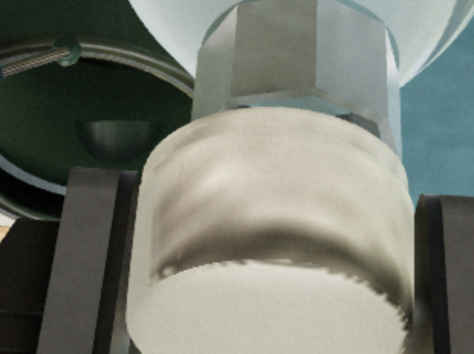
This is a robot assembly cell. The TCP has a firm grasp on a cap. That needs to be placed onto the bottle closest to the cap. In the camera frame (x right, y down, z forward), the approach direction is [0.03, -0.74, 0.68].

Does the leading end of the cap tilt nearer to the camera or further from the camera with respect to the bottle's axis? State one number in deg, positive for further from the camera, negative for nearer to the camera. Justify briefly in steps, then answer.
If it were straight, the cap would be seen about 53° from end-on
It's seen about 55° from end-on
Its back end leans 55 - 53 = 2° further from the camera, so its leading end points nearer to the camera
Answer: -2
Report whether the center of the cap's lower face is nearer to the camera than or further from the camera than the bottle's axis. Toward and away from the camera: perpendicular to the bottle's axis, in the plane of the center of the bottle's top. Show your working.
Leading end at [275, 186], bottle at [296, 157]
Gap along the axis ≈ 7.5 mm
Pushed straight on, it lands at [278, 135]
Its miss has a component of 21.5 px nearer to the camera
Scale that way ≈ 5.36 px/mm
Offset = 21.5 / 5.36 = 4.0 mm
Answer: nearer
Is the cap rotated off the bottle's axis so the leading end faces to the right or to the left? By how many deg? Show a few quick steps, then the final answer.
Leading end at [275, 186]
10 mm back along its center line: [272, 263]
If it were straight, that would be at [271, 260]
The difference has a component of 0.8 px to the right
At about 9.26 px/mm, that's 0.8 / 9.26 = 0.1 mm
Its back end leans asin(0.1 / 10) = 1° that way, so its leading end points to the left
Answer: left, 1°
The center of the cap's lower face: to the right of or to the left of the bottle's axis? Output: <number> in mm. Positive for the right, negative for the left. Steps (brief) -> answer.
Leading end at [275, 186], bottle at [296, 157]
Gap along the axis ≈ 7.5 mm
Pushed straight on, it lands at [278, 135]
Its miss has a component of 19.4 px to the left
Scale that way ≈ 8.49 px/mm
Offset = 19.4 / 8.49 = 2.3 mm
Answer: -2.3
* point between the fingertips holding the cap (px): [272, 276]
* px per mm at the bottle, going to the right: 8.4
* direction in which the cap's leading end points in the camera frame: [0.02, -0.77, 0.64]
